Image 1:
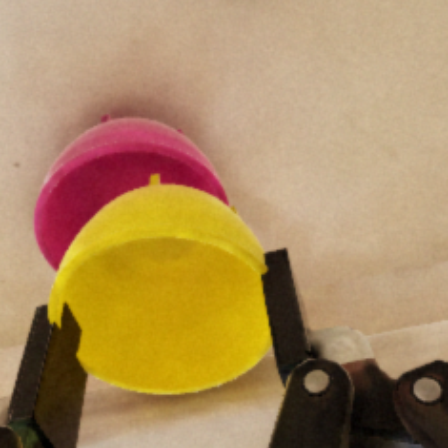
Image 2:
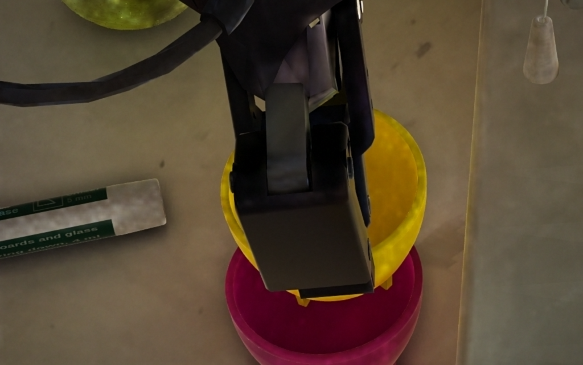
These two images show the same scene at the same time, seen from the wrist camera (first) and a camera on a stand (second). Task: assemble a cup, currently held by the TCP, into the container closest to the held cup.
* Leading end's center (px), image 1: [167, 234]
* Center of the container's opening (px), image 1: [133, 228]
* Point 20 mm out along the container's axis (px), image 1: [135, 274]
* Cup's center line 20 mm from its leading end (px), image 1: [166, 281]
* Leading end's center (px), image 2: [335, 247]
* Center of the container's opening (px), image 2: [323, 278]
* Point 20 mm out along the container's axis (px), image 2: [317, 236]
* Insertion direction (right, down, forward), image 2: [0.10, 0.63, 0.77]
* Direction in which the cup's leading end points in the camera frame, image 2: [0.12, 0.57, 0.81]
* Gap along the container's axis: 2.4 mm
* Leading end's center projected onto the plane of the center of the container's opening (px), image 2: [336, 252]
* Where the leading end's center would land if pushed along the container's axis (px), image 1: [166, 229]

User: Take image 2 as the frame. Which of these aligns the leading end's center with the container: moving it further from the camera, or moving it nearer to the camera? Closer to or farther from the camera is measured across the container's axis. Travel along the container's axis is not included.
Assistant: Nearer

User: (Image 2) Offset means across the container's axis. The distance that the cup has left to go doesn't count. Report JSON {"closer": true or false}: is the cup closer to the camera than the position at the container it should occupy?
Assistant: {"closer": false}

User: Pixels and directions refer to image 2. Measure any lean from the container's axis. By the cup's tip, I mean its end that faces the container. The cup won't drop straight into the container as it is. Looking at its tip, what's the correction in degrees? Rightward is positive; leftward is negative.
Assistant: -1.9°

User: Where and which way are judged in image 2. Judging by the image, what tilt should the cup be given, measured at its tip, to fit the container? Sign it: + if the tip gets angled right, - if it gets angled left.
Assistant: -1.9°

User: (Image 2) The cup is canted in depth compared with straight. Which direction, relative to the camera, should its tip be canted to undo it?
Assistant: Toward the camera

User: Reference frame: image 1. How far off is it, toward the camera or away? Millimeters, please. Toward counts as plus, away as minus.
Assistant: -1.3 mm
